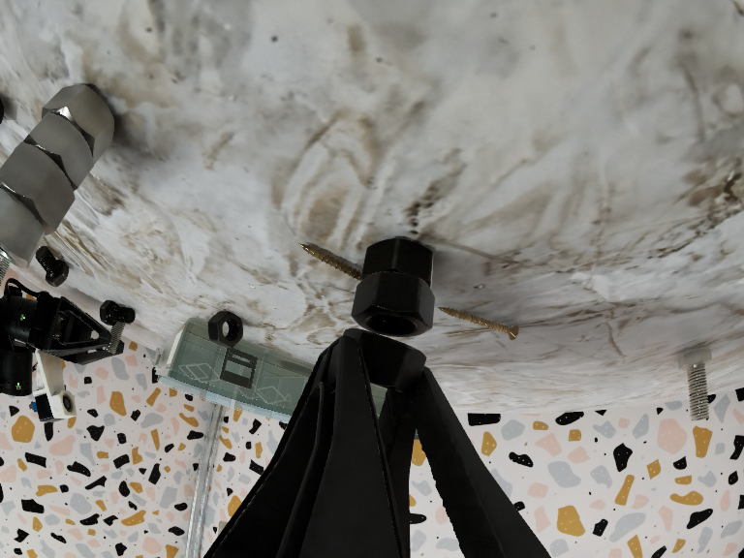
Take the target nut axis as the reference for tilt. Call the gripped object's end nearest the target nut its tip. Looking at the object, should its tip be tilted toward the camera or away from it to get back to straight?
away
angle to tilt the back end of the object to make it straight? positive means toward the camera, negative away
+12.2°
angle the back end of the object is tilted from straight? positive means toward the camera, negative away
-12.2°
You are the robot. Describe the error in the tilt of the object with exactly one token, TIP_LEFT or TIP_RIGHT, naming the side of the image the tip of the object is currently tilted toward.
TIP_RIGHT
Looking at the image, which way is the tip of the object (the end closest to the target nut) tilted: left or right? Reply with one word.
right
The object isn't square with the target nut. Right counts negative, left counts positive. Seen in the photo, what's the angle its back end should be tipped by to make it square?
-10.5°
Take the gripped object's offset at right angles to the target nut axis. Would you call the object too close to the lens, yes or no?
Yes
